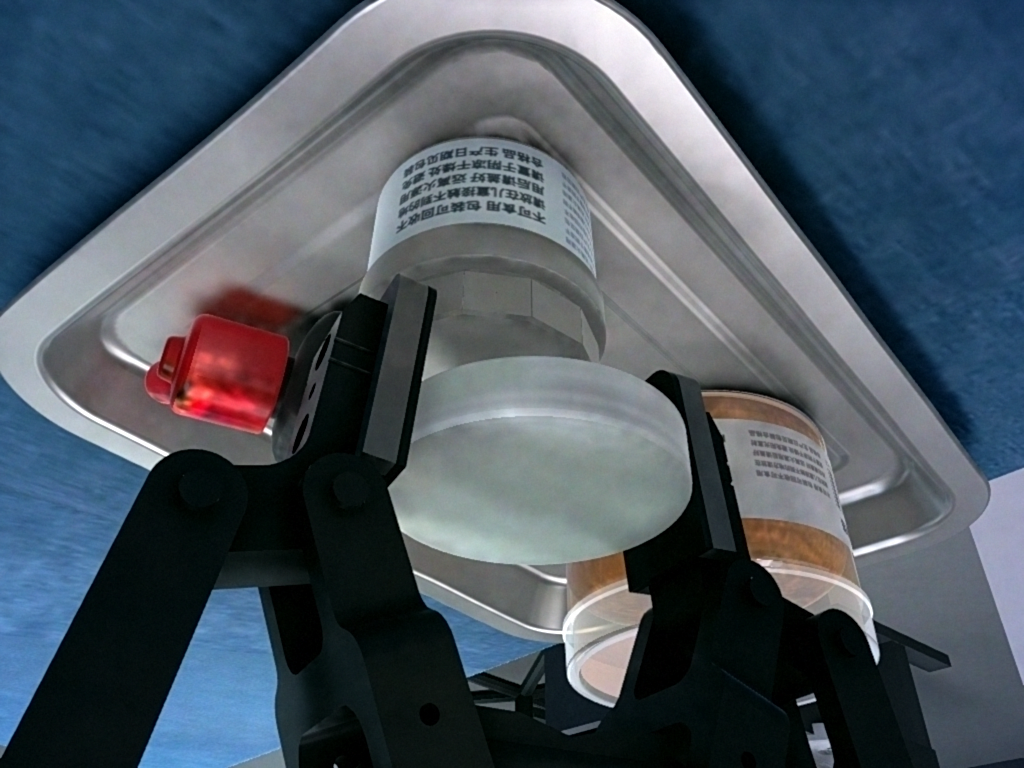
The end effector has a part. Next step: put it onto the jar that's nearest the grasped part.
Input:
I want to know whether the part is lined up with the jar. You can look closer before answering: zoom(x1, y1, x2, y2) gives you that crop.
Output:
zoom(200, 30, 820, 650)
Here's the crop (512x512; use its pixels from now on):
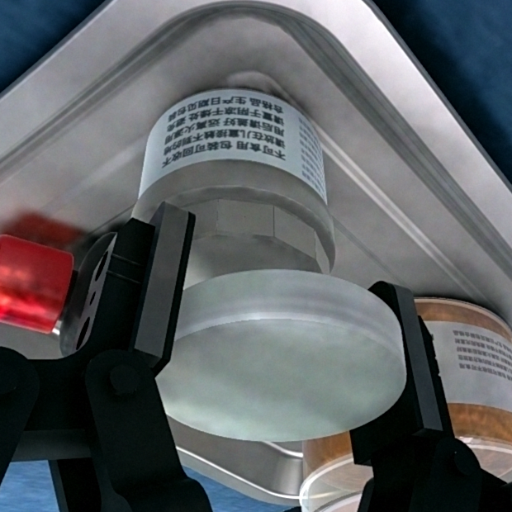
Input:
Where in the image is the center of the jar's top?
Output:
(230, 296)
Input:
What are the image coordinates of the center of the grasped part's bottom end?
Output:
(274, 343)
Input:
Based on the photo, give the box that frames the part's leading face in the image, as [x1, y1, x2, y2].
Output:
[148, 267, 400, 400]
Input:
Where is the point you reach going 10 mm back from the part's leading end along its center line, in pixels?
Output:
(274, 386)
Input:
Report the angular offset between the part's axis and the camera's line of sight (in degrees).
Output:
59°
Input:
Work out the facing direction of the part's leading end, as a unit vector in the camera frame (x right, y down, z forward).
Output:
[0.01, -0.82, 0.58]
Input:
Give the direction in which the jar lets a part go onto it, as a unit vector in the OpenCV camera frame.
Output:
[0.00, -0.81, 0.59]
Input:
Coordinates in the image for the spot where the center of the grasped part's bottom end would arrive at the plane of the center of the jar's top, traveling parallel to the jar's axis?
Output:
(273, 275)
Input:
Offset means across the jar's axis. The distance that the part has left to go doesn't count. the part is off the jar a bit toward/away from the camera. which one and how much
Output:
toward, 8.0 mm
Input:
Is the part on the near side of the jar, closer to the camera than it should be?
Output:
Yes
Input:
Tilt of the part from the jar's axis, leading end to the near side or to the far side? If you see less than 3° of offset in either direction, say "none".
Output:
none
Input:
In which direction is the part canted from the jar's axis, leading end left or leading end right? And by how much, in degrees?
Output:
0°
